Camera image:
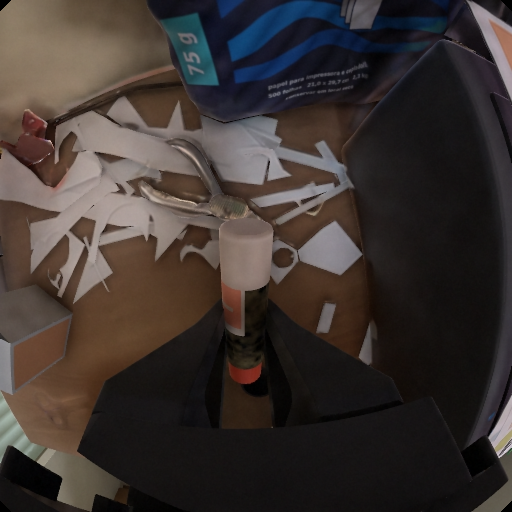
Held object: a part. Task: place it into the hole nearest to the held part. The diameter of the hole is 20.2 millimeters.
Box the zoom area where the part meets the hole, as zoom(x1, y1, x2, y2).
zoom(120, 270, 310, 460)
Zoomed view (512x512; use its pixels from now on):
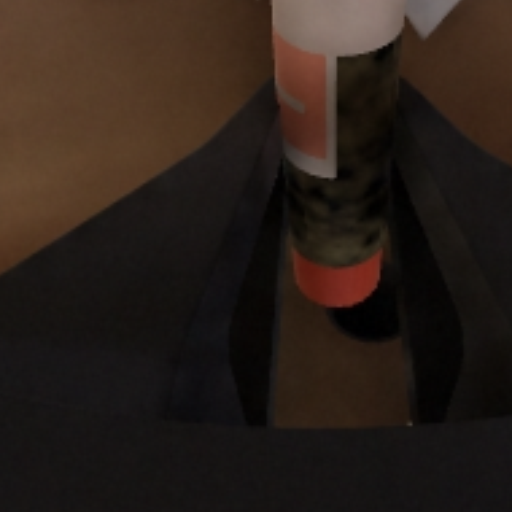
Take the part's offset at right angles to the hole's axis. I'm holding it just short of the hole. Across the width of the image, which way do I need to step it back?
To the right.
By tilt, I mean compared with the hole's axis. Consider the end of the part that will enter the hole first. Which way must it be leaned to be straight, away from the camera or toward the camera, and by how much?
Away from the camera, 3.8°
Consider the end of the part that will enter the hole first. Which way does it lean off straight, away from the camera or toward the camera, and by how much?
Toward the camera, 3.8°
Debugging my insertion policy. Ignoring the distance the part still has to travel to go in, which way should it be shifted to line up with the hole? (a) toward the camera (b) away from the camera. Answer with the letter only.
b
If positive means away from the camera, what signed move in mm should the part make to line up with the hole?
+6.0 mm
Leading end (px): [337, 274]
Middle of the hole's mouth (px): [373, 300]
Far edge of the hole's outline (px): [374, 263]
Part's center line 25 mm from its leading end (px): [337, 194]
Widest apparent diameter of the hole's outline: 88 px
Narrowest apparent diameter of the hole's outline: 74 px
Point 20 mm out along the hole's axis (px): [377, 256]
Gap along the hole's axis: 21.8 mm
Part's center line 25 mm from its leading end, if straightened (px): [337, 201]
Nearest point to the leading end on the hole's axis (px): [377, 251]
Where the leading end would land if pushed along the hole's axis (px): [337, 321]
